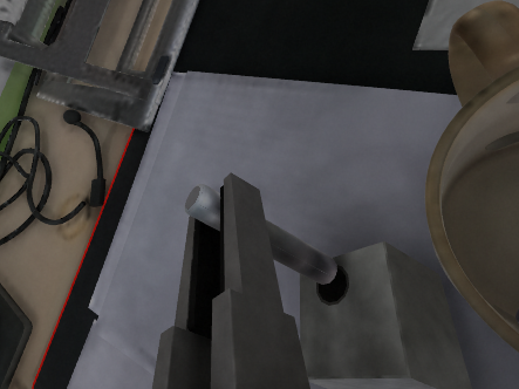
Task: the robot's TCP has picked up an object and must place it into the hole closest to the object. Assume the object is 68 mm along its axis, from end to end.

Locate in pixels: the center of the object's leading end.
(326, 271)
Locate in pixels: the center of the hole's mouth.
(331, 284)
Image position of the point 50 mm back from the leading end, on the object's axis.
(232, 219)
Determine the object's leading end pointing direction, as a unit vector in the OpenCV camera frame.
[0.80, 0.49, 0.34]
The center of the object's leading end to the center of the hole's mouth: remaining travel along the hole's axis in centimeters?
0.53 cm
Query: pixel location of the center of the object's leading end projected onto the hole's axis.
(323, 279)
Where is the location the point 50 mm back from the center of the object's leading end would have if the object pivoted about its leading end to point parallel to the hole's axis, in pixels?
(230, 221)
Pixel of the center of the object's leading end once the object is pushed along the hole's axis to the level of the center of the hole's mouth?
(335, 275)
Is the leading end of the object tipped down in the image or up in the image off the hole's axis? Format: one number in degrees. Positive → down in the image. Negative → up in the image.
1
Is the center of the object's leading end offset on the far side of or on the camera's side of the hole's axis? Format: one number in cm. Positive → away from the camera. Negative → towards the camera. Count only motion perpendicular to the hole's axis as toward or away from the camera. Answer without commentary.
-0.01
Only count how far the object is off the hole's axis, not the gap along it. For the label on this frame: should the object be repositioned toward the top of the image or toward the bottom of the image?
Bottom
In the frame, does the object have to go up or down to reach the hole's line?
It has to go down in the frame.
